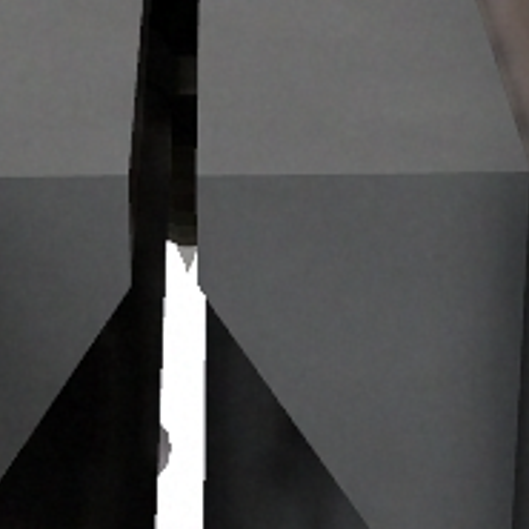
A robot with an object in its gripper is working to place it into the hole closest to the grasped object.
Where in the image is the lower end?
(188, 275)
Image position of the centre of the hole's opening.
(130, 448)
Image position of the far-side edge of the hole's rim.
(128, 408)
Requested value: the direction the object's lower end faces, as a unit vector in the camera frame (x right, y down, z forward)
[0.05, 0.32, 0.95]
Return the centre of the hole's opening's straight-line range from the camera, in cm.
16.7 cm
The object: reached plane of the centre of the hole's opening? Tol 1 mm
No
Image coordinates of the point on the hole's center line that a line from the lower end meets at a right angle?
(114, 282)
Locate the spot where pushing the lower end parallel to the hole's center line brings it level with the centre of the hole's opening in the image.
(191, 442)
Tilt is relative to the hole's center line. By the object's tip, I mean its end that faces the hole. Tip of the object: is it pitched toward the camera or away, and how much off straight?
Toward, 3.7°
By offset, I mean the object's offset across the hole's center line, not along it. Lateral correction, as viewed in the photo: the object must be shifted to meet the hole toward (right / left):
Left
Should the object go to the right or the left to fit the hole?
It should go to the left.
